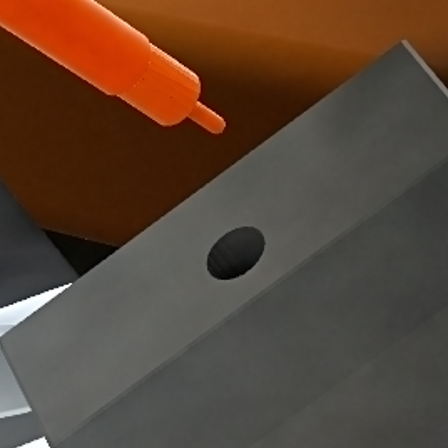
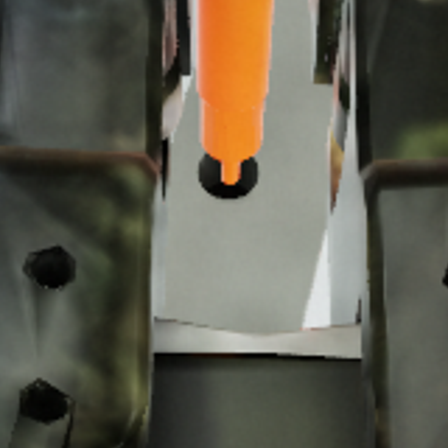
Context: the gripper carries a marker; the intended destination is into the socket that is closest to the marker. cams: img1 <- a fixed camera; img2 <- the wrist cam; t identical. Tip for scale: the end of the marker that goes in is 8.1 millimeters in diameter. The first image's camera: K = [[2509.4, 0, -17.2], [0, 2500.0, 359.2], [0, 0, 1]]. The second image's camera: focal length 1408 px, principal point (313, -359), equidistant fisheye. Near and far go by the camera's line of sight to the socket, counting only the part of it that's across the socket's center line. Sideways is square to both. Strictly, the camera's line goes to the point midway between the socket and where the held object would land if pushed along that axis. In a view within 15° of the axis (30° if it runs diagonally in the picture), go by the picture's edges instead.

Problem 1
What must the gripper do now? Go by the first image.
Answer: Swing the marker's rear end 14° to the right and 3° further from the camera, pivoting on its leading end. Shift the marker 9.2 mm to the left and 1.8 mm nearer to the camera. Then push it straight in.
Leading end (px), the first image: (221, 128)
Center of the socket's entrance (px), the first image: (235, 253)
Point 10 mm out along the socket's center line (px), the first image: (201, 211)
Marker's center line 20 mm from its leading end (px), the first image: (125, 64)
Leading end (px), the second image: (230, 181)
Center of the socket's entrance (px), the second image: (228, 172)
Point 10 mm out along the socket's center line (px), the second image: (229, 144)
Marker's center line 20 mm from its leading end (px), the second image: (232, 87)
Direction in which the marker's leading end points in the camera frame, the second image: [-0.06, 0.86, 0.50]
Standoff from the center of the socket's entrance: 17.8 mm
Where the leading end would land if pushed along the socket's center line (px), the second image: (227, 228)
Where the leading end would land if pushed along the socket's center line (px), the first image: (282, 206)
